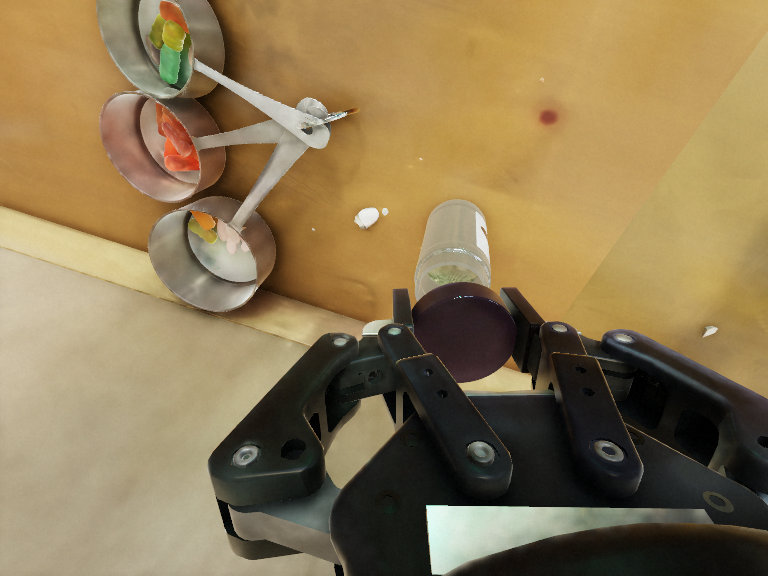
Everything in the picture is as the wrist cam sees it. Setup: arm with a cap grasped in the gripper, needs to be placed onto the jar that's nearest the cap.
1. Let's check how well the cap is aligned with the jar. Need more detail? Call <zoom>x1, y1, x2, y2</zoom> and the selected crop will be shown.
<zoom>350, 200, 560, 410</zoom>
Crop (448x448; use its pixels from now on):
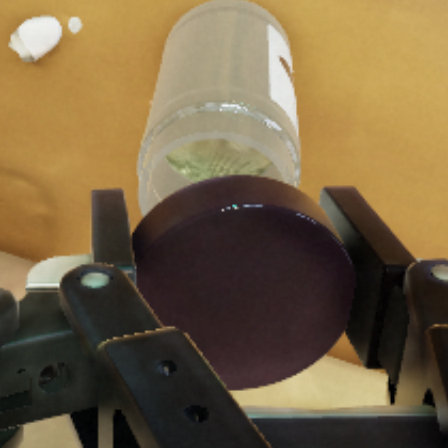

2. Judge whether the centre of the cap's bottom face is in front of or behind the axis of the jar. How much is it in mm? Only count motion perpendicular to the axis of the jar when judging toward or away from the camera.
In front, 6.6 mm

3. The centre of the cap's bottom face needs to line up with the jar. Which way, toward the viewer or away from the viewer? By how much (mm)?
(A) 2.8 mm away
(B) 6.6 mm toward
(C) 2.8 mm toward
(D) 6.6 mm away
D

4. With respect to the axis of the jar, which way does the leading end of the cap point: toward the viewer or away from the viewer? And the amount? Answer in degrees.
Away, 4.8°

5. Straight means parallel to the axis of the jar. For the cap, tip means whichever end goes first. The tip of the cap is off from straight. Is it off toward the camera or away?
away

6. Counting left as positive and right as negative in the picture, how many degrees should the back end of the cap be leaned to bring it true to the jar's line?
10.9°

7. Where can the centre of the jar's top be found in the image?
[215, 199]

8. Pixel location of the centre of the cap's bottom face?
[229, 269]

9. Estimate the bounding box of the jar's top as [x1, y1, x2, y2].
[137, 131, 295, 259]

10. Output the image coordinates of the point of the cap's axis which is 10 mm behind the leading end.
[238, 299]

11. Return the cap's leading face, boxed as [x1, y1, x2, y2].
[121, 173, 339, 353]

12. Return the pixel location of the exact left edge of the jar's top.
[137, 194]

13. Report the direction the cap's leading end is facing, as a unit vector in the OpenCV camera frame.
[0.01, -0.48, 0.88]

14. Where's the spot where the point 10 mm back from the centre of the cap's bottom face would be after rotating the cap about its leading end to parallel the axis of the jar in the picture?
[228, 302]

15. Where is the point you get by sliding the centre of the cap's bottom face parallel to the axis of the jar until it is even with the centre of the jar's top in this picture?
[233, 177]
